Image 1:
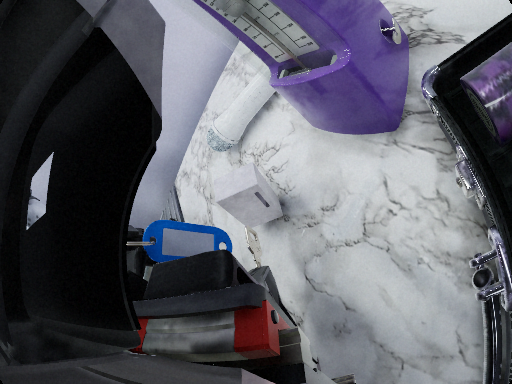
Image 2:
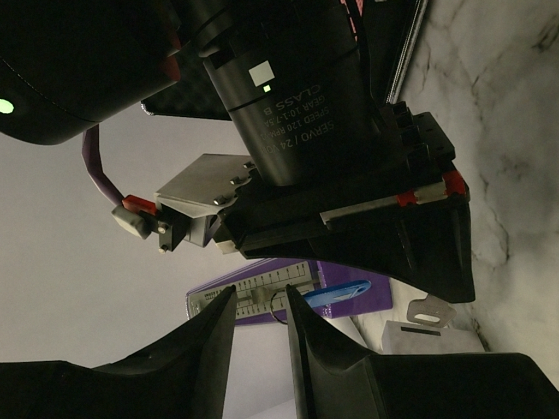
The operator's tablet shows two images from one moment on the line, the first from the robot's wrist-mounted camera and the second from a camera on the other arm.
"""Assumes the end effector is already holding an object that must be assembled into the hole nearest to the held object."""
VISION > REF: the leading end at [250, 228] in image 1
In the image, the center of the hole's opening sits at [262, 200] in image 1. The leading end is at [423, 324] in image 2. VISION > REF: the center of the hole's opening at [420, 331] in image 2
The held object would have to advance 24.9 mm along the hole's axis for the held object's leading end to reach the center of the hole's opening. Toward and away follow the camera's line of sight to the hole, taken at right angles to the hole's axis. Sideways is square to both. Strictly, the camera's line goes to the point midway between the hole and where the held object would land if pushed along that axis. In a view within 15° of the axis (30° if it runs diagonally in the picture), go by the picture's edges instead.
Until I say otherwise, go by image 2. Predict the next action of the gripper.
Swing the object's back end 4° left, pivoting on its leading end. Twist it 3° counterclockwise, as seen from its back end. Shift the object 14.1 mm farther from the camera. Then slide it straight in.

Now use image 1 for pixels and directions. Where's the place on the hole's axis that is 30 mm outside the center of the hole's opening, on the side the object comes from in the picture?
[270, 232]

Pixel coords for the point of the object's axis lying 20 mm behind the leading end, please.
[256, 253]

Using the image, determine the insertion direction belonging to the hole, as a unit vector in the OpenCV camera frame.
[-0.18, -0.78, 0.59]

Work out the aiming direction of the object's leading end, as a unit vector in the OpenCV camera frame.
[-0.20, -0.82, 0.53]

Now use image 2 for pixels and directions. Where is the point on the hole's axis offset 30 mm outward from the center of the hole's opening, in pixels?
[432, 303]

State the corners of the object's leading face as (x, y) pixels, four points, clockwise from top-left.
[405, 318], [441, 326], [442, 329], [406, 321]

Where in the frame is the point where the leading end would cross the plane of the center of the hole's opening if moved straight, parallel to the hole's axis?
[414, 346]

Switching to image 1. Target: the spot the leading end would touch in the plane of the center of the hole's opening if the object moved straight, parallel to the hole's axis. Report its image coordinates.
[245, 202]
